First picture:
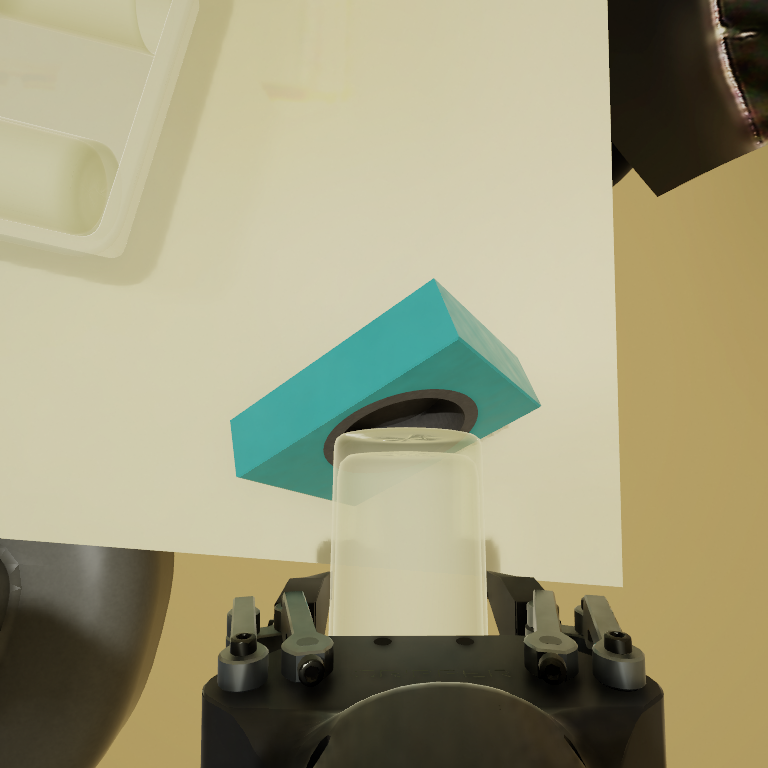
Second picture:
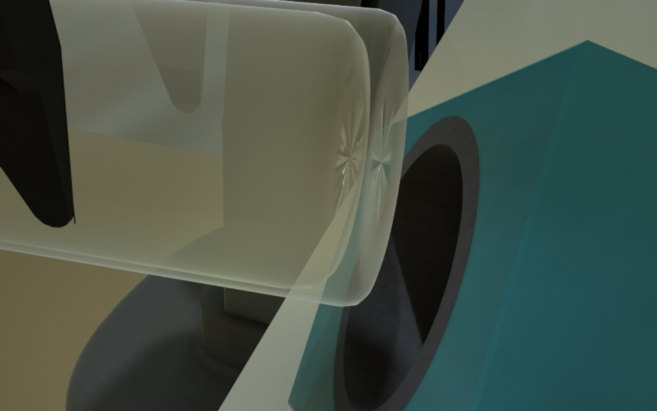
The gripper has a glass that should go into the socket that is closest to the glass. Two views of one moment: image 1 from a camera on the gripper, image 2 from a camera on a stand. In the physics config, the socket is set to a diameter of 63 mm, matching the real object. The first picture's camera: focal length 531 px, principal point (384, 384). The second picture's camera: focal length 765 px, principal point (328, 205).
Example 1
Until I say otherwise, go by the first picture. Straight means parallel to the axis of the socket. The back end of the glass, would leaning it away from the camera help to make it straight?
No
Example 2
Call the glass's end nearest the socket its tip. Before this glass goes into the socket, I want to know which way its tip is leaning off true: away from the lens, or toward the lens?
Toward the lens
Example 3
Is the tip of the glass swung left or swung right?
It's swung right.
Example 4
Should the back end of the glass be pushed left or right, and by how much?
Right, 17°
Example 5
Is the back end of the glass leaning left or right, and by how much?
Left, 17°
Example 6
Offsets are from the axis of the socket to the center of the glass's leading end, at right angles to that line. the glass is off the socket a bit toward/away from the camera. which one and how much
toward, 24.8 mm
